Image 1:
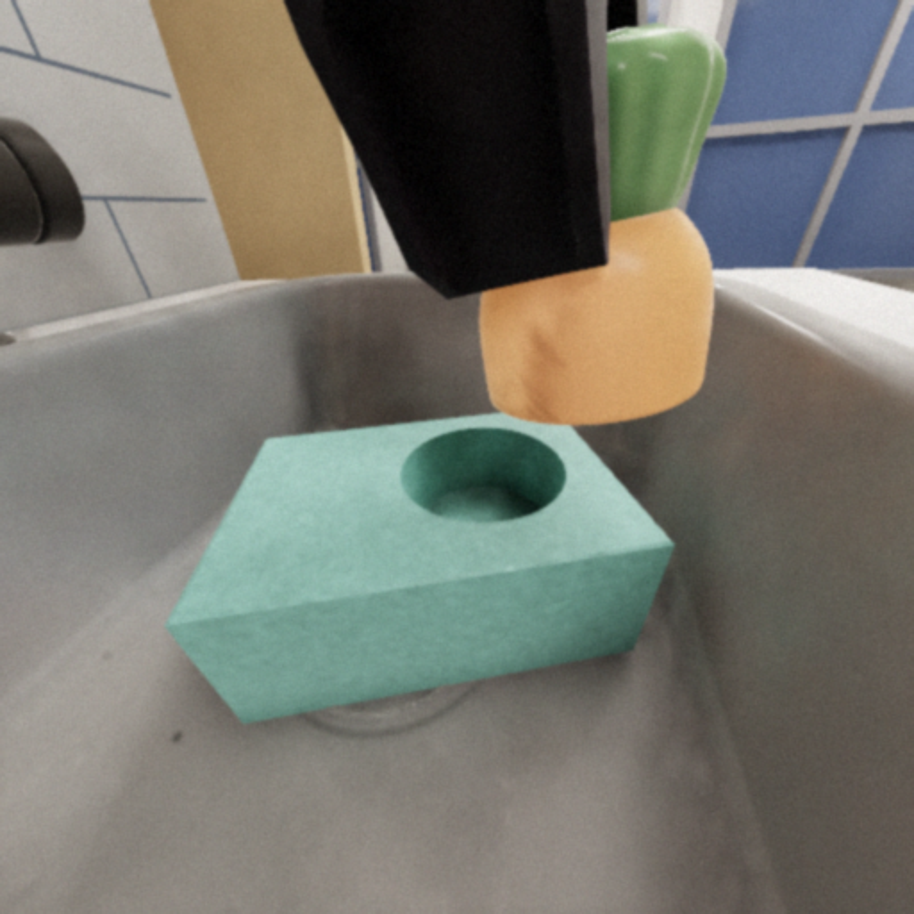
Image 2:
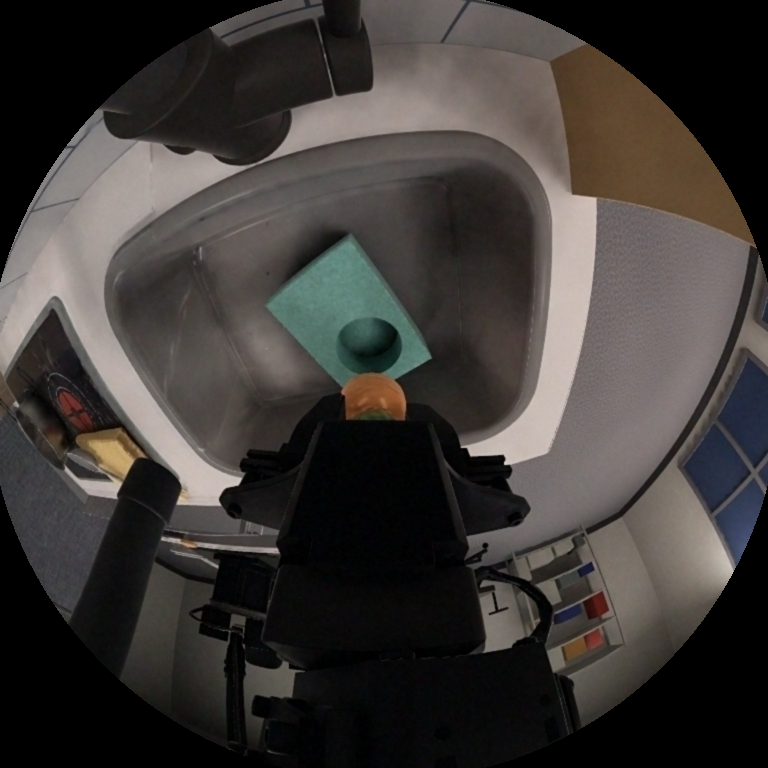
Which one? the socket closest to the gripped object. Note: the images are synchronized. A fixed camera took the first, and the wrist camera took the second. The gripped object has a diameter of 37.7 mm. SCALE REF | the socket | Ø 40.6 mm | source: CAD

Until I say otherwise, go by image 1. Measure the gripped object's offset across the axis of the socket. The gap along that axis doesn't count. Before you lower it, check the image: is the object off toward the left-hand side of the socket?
No
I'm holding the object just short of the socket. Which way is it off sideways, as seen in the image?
Right.
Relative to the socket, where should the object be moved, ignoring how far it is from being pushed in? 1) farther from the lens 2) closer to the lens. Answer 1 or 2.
1
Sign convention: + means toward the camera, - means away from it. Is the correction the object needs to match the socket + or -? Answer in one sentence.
The correction is -.
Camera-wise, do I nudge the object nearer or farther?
farther
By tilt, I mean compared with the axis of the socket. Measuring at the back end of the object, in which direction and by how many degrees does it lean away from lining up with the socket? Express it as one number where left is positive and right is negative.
+9°
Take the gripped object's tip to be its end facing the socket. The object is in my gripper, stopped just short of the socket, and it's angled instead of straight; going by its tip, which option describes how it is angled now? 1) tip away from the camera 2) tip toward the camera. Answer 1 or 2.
2
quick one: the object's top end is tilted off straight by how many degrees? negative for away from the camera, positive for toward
-2°
